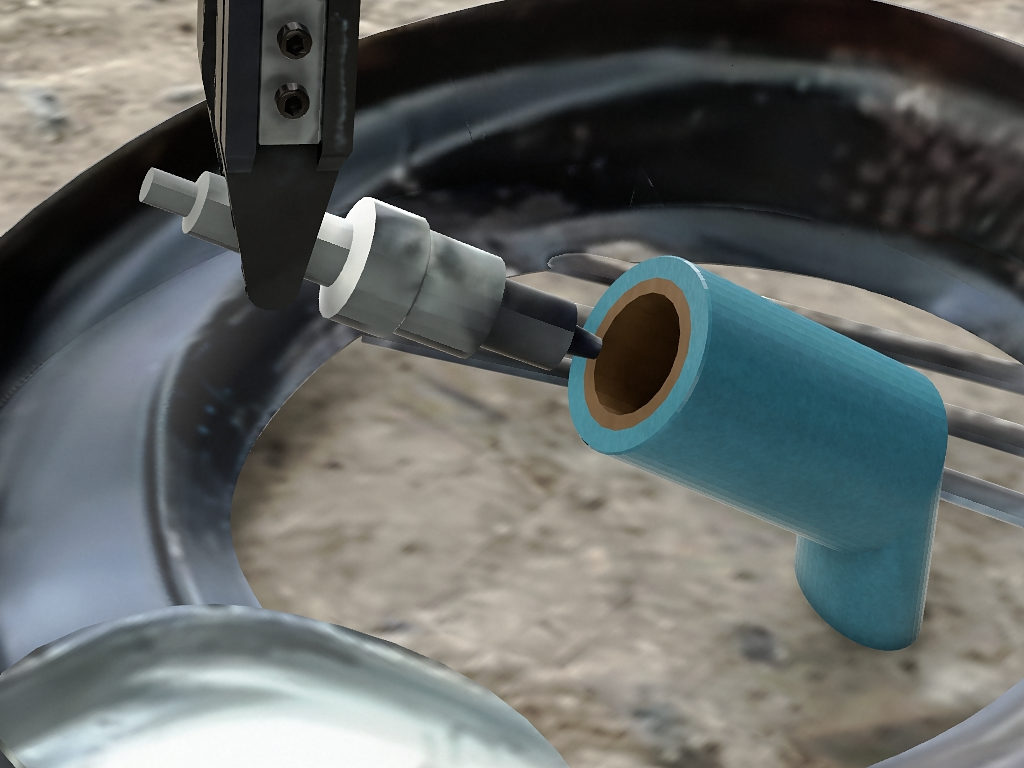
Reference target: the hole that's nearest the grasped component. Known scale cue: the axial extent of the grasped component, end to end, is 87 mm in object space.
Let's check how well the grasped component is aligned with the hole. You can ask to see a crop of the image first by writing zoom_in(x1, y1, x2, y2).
zoom_in(220, 188, 800, 768)
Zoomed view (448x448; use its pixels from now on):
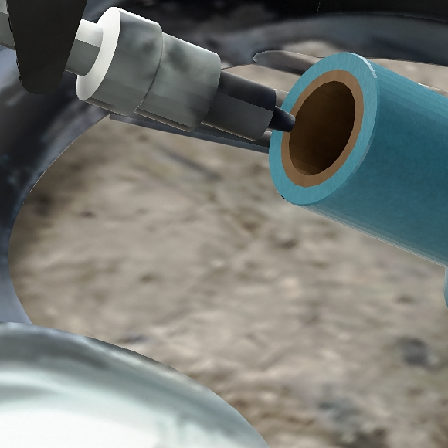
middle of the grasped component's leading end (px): (291, 124)
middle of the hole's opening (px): (321, 127)
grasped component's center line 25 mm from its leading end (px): (196, 89)
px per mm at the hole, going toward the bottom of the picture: 4.4
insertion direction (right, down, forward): [0.76, 0.32, 0.56]
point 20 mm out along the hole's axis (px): (255, 98)
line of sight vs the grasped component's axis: 65°
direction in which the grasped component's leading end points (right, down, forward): [0.86, 0.31, 0.40]
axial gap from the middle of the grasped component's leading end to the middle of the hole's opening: 5.5 mm
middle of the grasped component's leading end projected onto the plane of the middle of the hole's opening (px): (309, 132)
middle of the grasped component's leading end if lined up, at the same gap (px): (303, 119)

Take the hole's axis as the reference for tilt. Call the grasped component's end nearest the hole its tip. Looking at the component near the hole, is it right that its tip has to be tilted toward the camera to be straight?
No

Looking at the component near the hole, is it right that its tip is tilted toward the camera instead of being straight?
Yes

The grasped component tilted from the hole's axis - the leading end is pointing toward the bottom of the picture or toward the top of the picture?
up

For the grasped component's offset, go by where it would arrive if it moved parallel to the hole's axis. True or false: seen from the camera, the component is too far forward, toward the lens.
False
